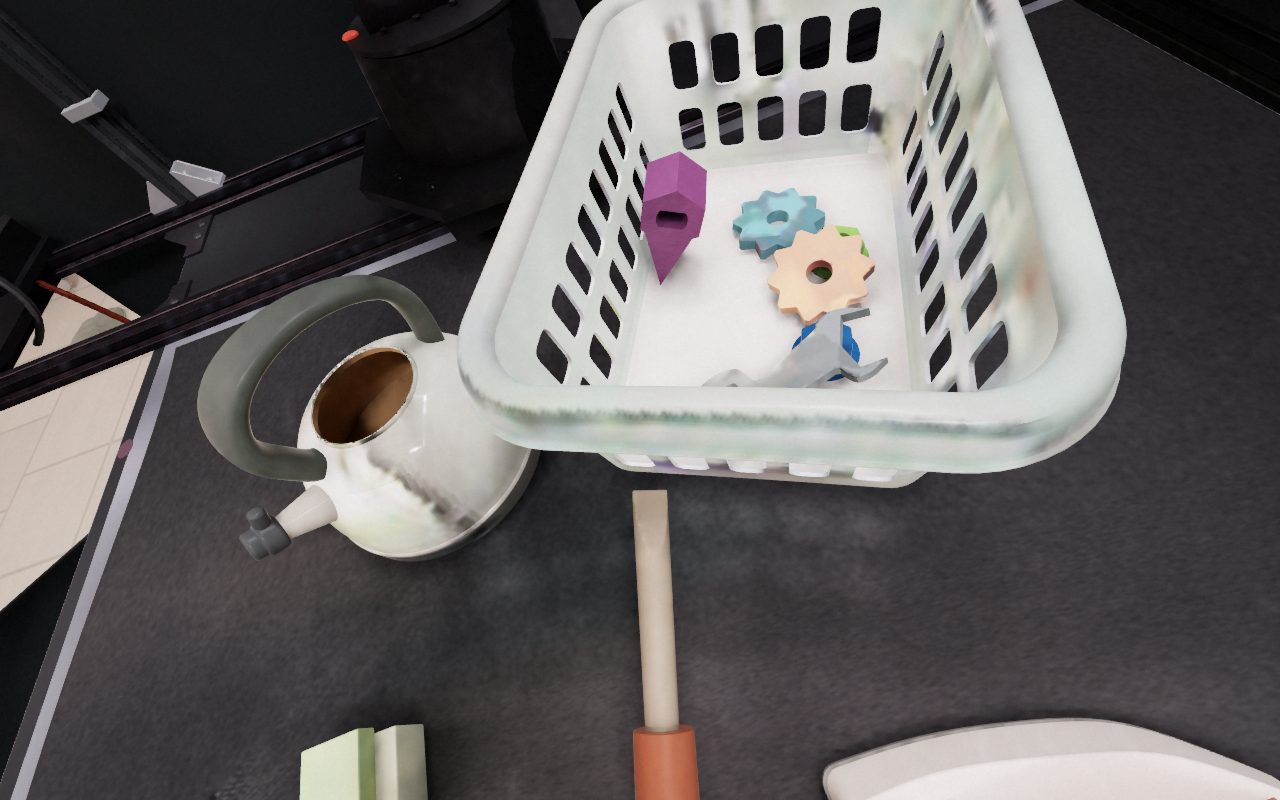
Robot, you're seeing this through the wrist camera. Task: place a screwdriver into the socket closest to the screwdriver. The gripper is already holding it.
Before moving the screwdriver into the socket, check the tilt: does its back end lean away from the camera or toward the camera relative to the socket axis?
away
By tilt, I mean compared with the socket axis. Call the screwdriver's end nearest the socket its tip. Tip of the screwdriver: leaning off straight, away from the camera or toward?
Toward
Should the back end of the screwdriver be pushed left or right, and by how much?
Left, 7°
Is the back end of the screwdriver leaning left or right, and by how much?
Right, 7°
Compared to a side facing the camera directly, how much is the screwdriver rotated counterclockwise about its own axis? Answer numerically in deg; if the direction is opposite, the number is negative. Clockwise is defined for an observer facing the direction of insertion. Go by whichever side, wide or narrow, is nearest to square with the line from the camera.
-8
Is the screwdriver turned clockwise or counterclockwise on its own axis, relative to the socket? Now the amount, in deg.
2 degrees clockwise
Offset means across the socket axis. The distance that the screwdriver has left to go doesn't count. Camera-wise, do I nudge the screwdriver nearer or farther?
farther
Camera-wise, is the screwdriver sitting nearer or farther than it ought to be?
nearer
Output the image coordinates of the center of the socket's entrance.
[671, 220]
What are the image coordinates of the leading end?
[649, 490]
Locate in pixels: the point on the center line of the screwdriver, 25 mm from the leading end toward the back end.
[653, 558]
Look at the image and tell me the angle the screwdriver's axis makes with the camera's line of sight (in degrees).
76
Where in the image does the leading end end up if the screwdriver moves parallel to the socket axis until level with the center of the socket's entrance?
[671, 217]
